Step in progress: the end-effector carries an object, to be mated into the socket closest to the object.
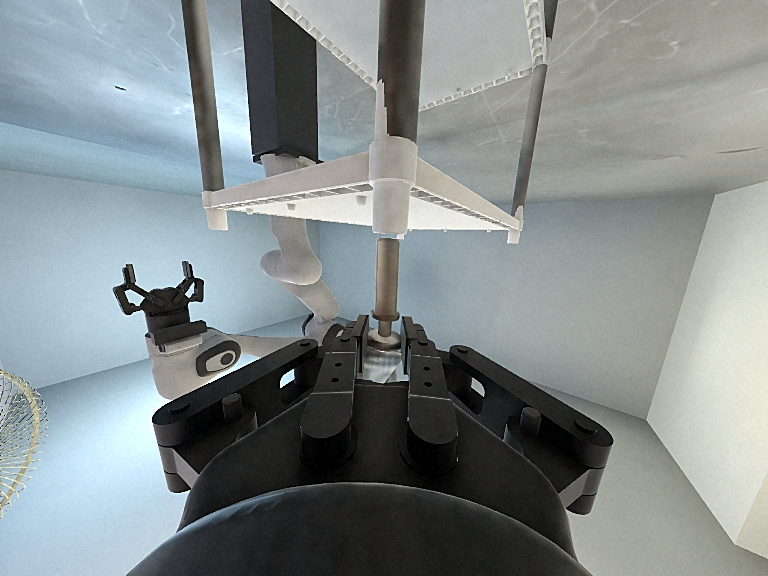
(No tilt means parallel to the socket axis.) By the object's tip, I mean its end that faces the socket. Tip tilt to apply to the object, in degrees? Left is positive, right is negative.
+2°

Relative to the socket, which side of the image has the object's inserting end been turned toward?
Right

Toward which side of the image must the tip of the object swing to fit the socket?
Left

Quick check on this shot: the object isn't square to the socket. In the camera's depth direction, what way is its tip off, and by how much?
Toward the camera, 6°

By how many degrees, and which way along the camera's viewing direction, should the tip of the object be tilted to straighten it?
6° away from the camera

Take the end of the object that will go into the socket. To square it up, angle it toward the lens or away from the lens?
Away from the lens
